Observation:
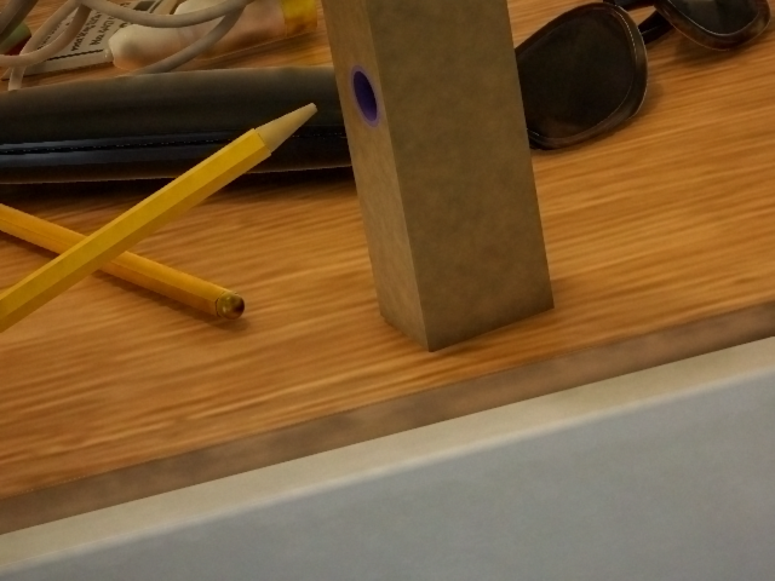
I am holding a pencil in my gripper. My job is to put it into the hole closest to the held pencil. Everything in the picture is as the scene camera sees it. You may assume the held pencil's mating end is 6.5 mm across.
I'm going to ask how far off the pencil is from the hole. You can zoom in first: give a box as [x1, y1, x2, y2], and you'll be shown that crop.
[190, 0, 430, 240]
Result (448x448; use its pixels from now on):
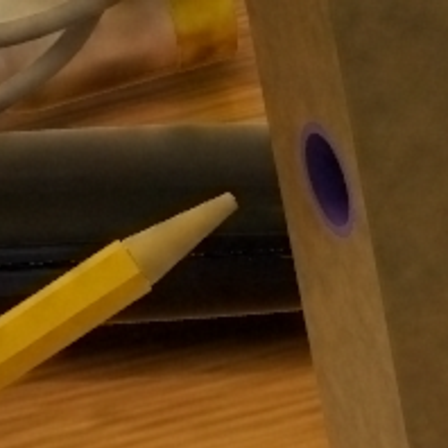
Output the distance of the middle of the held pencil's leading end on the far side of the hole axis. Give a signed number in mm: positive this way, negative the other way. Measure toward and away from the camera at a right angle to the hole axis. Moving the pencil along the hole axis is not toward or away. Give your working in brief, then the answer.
Leading end at (234, 199), hole at (327, 179)
Gap along the axis ≈ 12.9 mm
Pushed straight in, it lands at (327, 169)
Its miss has a component of 3.7 px nearer to the camera
Scale that way ≈ 2.75 px/mm
Offset = 3.7 / 2.75 = 1.3 mm
Final answer: -1.3
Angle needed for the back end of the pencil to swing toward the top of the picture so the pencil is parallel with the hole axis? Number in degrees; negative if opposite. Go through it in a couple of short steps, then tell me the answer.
Leading end at (234, 199)
20 mm back along its center line: (98, 288)
If it were straight, that would be at (85, 246)
The difference has a component of 43.7 px toward the bottom of the picture
At about 8.21 px/mm, that's 43.7 / 8.21 = 5.3 mm
Its back end leans asin(5.3 / 20) = 15° that way, so its leading end points toward the top of the picture
Final answer: 15
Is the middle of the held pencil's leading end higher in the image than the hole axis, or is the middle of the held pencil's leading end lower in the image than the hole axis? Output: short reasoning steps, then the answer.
Leading end at (234, 199), hole at (327, 179)
Gap along the axis ≈ 12.9 mm
Pushed straight in, it lands at (327, 169)
Its miss has a component of 10.0 px toward the top of the picture
Scale that way ≈ 8.08 px/mm
Offset = 10.0 / 8.08 = 1.2 mm
Final answer: Higher
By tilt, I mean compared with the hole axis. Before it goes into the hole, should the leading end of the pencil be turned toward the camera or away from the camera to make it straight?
away
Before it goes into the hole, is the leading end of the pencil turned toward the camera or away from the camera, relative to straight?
toward
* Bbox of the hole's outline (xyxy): [305, 132, 349, 227]
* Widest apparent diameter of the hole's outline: 99 px
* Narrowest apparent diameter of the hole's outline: 34 px
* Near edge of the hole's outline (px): (343, 174)
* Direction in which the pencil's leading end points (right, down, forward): [0.83, -0.55, 0.04]
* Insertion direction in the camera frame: [0.89, -0.31, 0.33]
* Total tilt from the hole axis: 22 degrees
